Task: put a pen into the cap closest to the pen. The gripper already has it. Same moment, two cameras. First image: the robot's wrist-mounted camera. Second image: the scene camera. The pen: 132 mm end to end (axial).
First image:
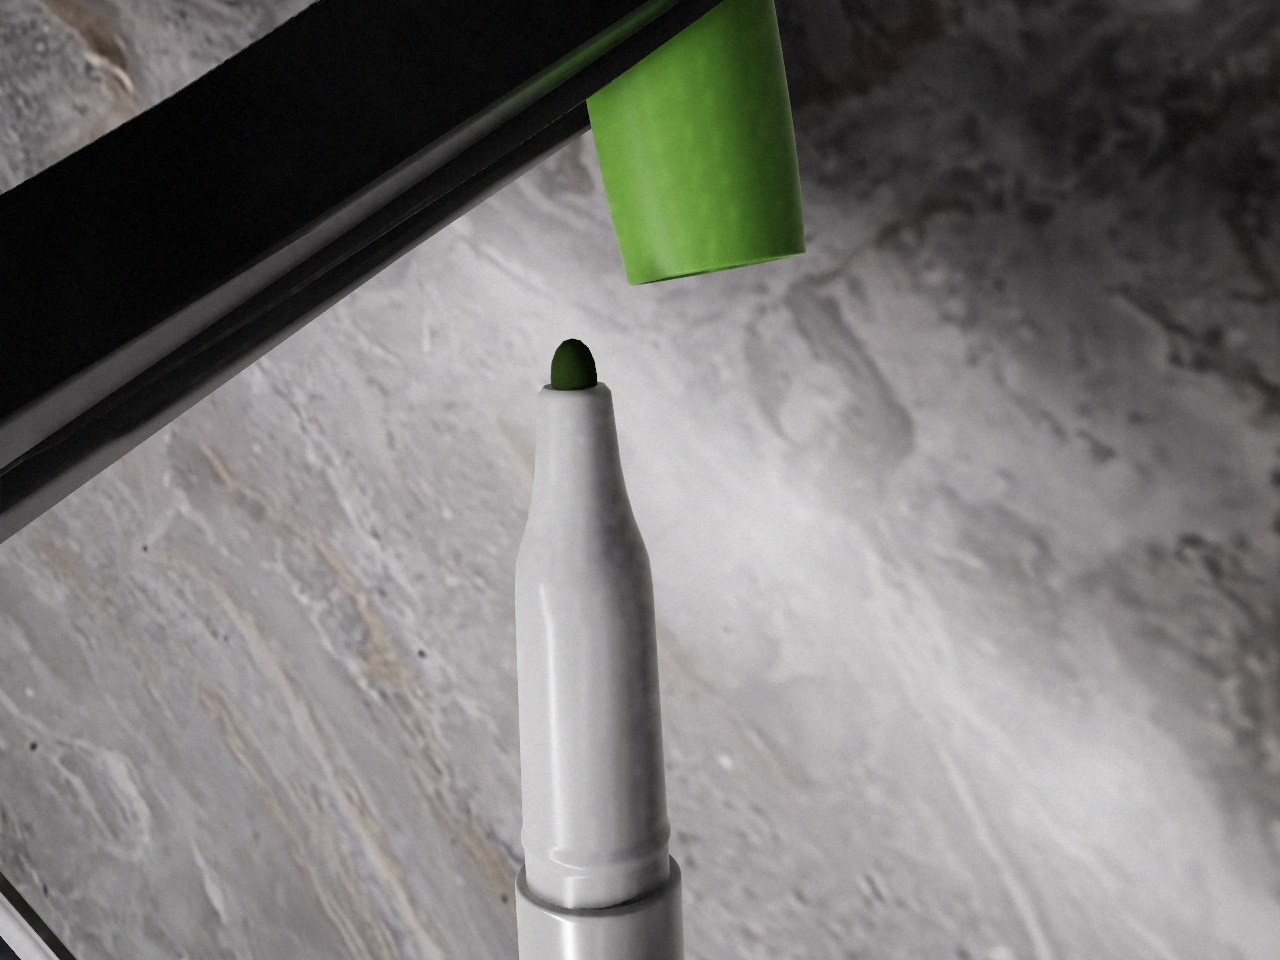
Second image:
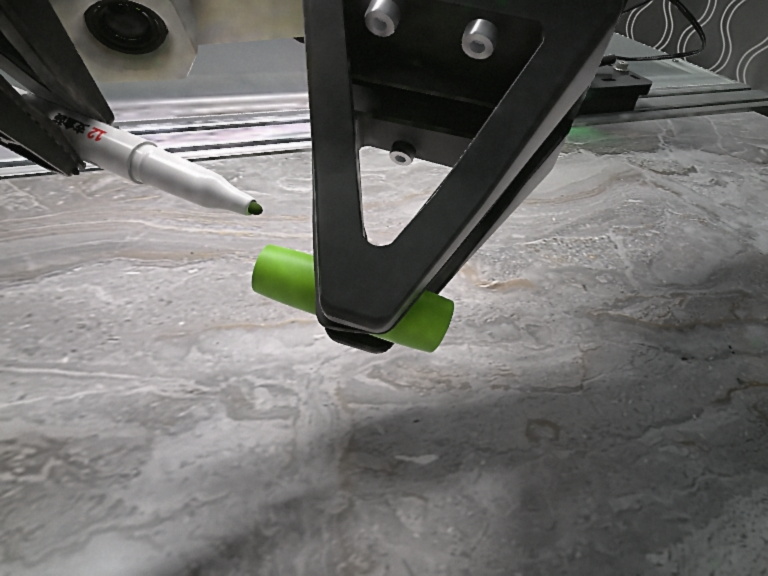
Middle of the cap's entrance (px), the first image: [717, 269]
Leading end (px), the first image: [571, 338]
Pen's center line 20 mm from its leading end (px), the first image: [588, 679]
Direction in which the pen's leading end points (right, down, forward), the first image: [-0.04, -0.97, -0.22]
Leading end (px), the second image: [262, 211]
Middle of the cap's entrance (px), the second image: [263, 268]
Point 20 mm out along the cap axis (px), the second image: [180, 241]
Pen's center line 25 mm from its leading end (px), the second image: [170, 173]
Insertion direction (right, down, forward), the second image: [0.94, 0.30, -0.14]
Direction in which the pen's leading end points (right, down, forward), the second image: [0.88, 0.38, -0.29]
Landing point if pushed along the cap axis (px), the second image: [272, 215]
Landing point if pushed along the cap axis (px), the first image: [563, 295]

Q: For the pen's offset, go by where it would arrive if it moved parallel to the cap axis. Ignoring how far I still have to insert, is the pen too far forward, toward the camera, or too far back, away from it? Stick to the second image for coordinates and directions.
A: It's too far forward.

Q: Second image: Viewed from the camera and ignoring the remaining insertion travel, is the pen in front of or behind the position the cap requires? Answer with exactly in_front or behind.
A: in_front

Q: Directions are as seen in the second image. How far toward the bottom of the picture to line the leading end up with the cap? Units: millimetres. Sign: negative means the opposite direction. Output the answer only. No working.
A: 11.4

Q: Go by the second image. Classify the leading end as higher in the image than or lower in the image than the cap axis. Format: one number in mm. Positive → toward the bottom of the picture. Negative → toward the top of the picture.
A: -11.4

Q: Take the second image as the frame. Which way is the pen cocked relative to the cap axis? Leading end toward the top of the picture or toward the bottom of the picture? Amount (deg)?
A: Down, 5.1 deg

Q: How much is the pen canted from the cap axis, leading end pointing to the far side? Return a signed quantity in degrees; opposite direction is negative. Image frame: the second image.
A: -9.1

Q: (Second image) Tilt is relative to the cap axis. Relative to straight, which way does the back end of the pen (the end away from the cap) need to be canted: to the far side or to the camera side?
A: Camera side

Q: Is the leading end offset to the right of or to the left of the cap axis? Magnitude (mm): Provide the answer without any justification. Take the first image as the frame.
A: Left, 9.0 mm

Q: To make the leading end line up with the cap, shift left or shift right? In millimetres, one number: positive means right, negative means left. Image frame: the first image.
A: 9.0
